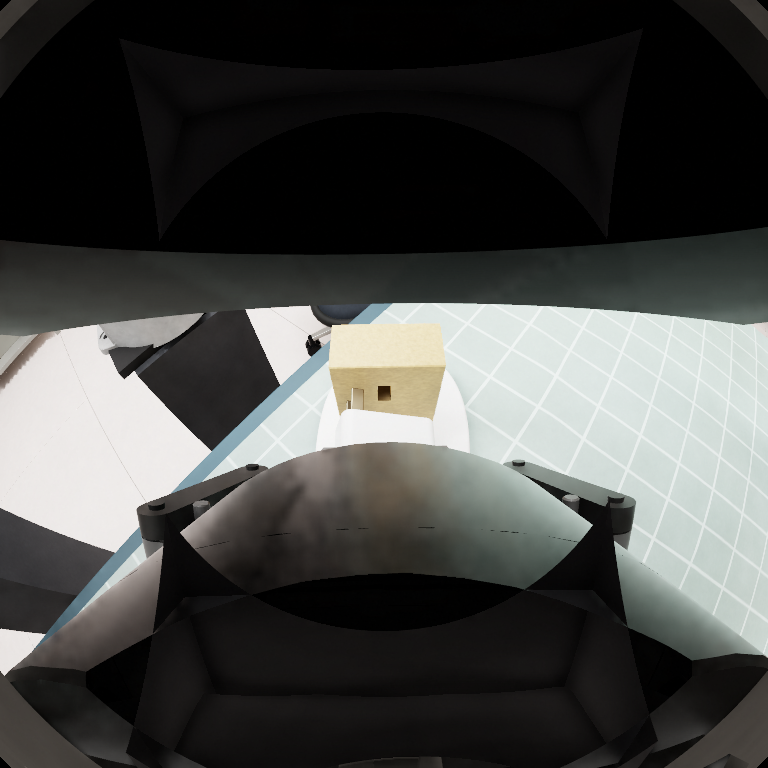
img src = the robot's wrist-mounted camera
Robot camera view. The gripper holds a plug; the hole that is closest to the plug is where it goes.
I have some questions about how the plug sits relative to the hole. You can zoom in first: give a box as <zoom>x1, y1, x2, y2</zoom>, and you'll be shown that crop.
<zoom>300, 340, 410, 450</zoom>
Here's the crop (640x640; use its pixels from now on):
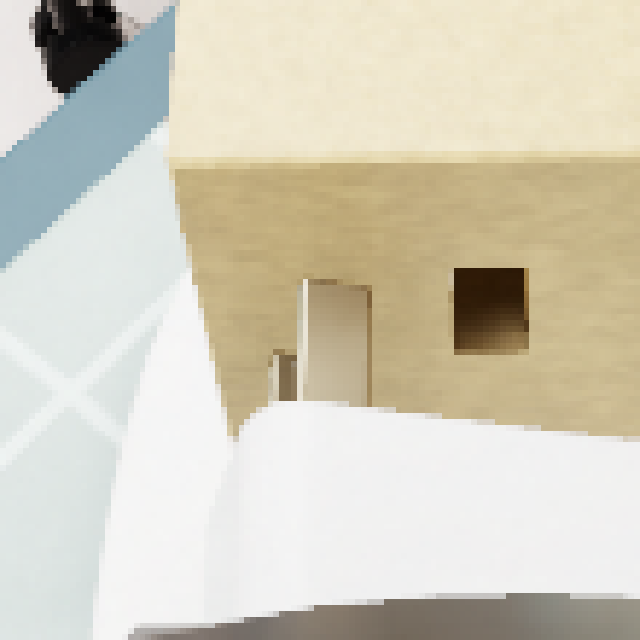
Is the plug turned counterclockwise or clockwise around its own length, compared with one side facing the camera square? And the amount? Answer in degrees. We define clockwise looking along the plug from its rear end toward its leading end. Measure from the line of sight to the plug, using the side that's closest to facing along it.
clockwise, 11°
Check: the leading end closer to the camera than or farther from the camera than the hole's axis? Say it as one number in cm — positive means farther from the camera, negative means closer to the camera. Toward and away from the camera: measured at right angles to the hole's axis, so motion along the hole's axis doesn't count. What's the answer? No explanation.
-0.43
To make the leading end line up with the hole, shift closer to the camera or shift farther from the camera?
farther
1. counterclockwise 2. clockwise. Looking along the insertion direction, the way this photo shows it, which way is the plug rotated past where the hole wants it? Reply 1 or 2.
2
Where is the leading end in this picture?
[320, 321]
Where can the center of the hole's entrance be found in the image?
[490, 311]
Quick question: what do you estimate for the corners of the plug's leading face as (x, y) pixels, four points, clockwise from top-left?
[301, 274], [373, 284], [337, 365], [270, 356]
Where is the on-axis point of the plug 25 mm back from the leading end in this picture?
[313, 579]
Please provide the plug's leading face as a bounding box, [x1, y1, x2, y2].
[270, 274, 373, 365]
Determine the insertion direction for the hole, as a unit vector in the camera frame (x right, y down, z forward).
[-0.02, -0.84, 0.54]
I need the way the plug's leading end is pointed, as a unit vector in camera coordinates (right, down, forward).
[-0.02, -0.83, 0.55]
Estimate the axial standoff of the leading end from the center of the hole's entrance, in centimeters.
0.37 cm
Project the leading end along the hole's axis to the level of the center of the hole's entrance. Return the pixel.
[321, 285]
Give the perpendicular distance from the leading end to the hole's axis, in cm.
1.59 cm
